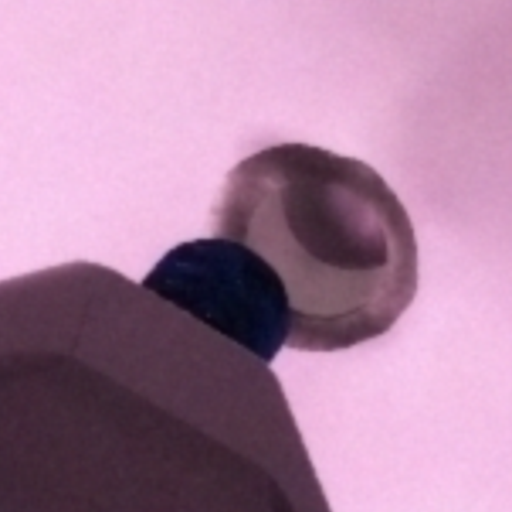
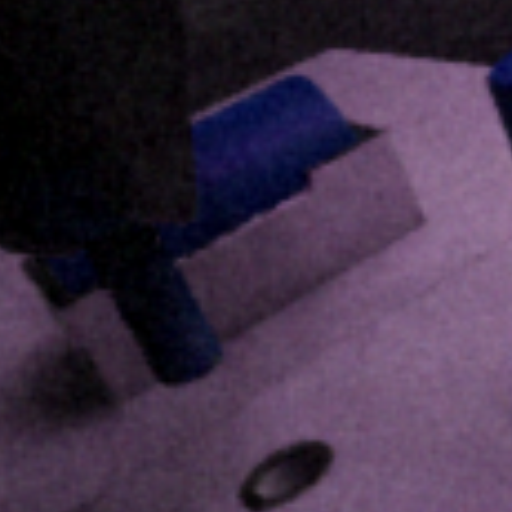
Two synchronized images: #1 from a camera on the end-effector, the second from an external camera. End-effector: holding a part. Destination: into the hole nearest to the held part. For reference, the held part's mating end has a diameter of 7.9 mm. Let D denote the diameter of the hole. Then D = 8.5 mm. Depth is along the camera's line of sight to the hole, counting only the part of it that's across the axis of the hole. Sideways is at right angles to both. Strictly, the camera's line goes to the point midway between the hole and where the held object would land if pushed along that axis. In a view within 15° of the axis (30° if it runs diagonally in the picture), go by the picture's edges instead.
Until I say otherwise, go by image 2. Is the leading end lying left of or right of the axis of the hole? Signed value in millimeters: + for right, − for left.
-3.1
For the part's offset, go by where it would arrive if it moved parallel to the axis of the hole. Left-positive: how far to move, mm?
-3.1 mm
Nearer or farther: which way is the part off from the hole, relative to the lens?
Nearer
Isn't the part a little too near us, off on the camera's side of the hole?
Yes
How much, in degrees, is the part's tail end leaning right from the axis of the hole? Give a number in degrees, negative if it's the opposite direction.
1
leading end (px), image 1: [218, 305]
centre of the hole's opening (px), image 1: [315, 251]
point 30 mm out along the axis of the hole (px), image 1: [171, 447]
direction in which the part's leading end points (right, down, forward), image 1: [0.35, -0.35, 0.87]
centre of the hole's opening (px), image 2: [285, 473]
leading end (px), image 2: [193, 368]
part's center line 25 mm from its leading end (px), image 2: [84, 174]
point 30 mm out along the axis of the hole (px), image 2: [169, 271]
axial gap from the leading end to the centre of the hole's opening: 18.9 mm
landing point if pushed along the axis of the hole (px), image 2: [266, 491]
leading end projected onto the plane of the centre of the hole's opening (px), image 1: [305, 195]
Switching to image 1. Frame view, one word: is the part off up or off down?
up
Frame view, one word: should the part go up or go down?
down
